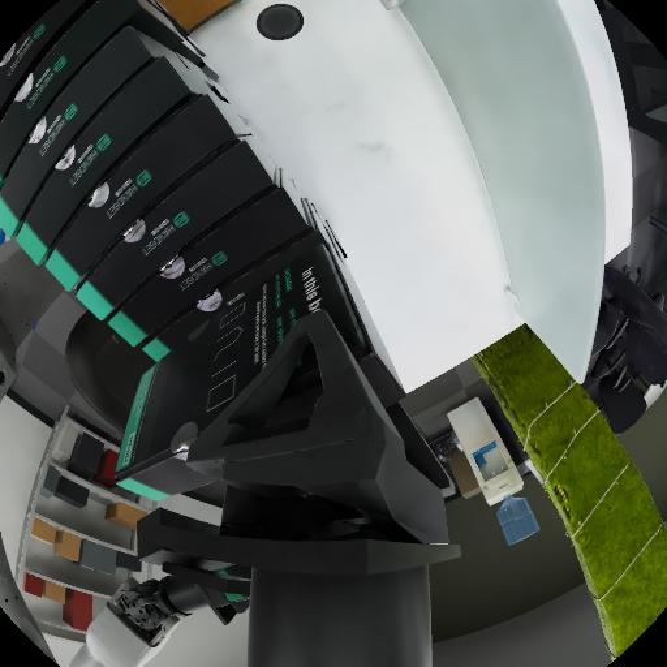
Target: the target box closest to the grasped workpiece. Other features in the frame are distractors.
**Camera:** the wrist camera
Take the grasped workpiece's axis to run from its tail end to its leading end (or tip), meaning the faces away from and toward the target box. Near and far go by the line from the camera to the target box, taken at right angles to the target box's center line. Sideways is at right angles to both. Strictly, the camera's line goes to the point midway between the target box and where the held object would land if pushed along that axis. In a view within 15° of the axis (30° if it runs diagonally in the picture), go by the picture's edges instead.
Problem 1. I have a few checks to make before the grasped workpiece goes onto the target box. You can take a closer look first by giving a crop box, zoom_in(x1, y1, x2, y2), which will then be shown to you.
zoom_in(40, 140, 450, 550)
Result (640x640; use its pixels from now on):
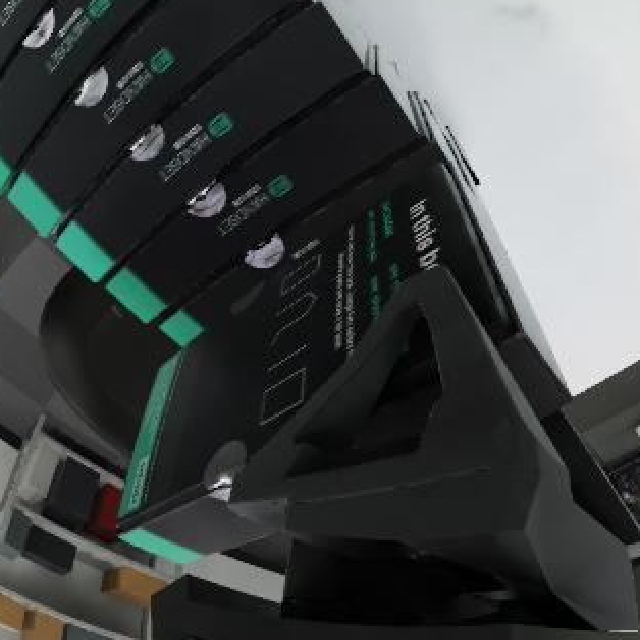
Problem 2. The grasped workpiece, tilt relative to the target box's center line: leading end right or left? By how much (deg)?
Left, 1°
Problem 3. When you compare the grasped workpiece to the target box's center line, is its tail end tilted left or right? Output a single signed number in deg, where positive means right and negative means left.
1
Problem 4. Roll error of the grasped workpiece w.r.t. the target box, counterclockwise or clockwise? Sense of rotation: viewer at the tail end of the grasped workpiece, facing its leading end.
Counterclockwise
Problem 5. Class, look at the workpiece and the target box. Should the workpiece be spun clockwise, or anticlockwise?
clockwise
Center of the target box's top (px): (289, 265)
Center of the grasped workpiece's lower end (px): (297, 300)
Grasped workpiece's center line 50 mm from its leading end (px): (288, 375)
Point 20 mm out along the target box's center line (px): (284, 288)
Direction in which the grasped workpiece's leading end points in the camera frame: [-0.18, -0.63, 0.76]
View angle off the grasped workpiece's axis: 39°
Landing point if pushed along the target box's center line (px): (302, 270)
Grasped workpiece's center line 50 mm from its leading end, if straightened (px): (286, 375)
